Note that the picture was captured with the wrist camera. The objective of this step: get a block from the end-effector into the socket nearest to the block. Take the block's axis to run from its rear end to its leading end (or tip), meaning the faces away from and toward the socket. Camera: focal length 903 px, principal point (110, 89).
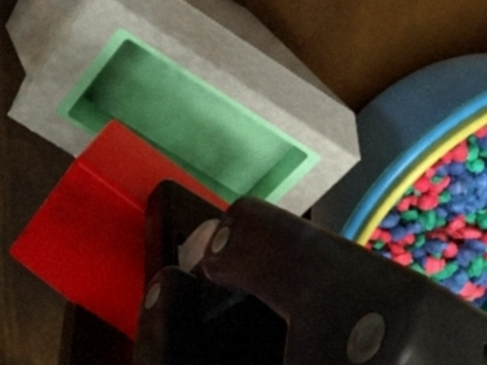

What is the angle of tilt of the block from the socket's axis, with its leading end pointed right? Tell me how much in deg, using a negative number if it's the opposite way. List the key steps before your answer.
Leading end at (180, 235)
10 mm back along its center line: (171, 253)
If it were straight, that would be at (176, 264)
The difference has a component of 6.1 px left
At about 4.37 px/mm, that's 6.1 / 4.37 = 1.4 mm
Its rear end leans asin(1.4 / 10) = 8° that way, so its leading end points right
Answer: +8
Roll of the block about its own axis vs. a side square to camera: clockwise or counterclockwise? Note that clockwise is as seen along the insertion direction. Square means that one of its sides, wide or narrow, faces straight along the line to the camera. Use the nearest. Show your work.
Across its leading end, its midline runs from (80, 160) to (281, 311)
Square to the camera, that would run from (69, 181) to (294, 292)
So it's rolled about 12° clockwise
Answer: clockwise
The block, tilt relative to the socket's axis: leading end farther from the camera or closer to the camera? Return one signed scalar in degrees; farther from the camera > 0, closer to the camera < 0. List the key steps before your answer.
If it were straight, the block would be seen about 41° from end-on
It's seen about 27° from end-on
Its rear end leans 41 - 27 = 14° closer to the camera, so its leading end points farther from the camera
Answer: +14
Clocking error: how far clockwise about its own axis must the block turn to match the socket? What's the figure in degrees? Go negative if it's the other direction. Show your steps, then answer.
Across its leading end, its midline runs from (80, 160) to (281, 311)
Matched to the socket, that would run from (83, 157) to (278, 314)
So it's rolled about 2° counterclockwise
Answer: +2
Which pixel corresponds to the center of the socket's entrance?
(186, 134)
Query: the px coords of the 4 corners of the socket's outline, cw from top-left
(125, 36), (309, 155), (241, 222), (66, 114)
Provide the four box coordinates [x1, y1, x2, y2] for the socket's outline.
[66, 36, 309, 222]
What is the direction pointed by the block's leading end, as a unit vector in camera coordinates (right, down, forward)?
[0.27, -0.26, 0.93]
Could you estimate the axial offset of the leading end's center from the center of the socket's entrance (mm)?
43.1
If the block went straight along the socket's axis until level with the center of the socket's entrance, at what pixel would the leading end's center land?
(193, 134)
